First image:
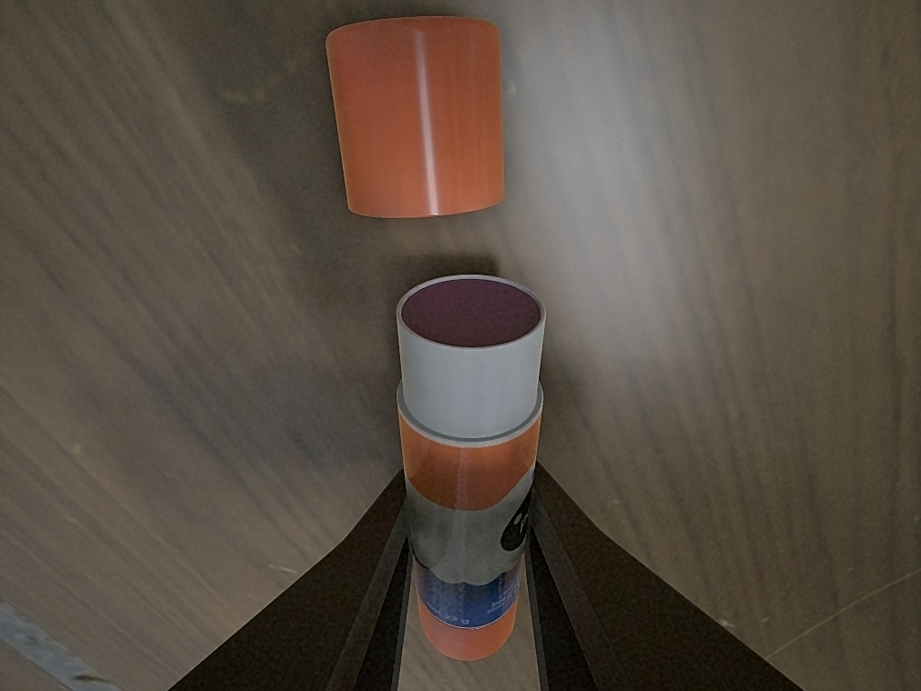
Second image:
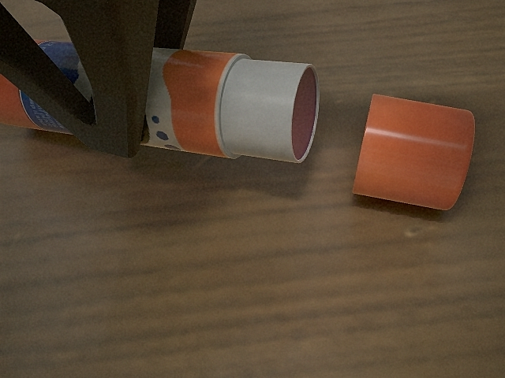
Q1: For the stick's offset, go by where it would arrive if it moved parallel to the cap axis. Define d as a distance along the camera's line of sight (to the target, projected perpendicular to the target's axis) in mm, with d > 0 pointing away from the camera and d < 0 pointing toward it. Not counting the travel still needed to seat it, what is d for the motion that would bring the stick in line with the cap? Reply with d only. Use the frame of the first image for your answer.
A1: 15

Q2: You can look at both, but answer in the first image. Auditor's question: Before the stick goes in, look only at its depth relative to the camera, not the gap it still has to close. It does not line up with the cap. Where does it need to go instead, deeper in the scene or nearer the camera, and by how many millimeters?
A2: Deeper in the scene, 15 mm

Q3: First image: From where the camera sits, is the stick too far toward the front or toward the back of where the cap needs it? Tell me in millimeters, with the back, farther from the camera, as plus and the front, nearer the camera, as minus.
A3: -15 mm

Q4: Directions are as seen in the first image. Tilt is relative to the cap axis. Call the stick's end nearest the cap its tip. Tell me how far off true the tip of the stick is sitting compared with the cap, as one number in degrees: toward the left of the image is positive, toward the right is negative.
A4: -3°

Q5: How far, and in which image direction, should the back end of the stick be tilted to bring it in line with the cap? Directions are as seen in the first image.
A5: 3° to the right

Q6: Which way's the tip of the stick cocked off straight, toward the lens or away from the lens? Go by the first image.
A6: Toward

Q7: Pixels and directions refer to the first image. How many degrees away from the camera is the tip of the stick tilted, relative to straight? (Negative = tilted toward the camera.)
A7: -8°

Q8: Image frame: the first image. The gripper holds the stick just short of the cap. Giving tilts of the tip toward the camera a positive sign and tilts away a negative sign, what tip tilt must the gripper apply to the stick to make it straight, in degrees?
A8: -8°

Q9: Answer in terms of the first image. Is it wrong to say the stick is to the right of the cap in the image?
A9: No
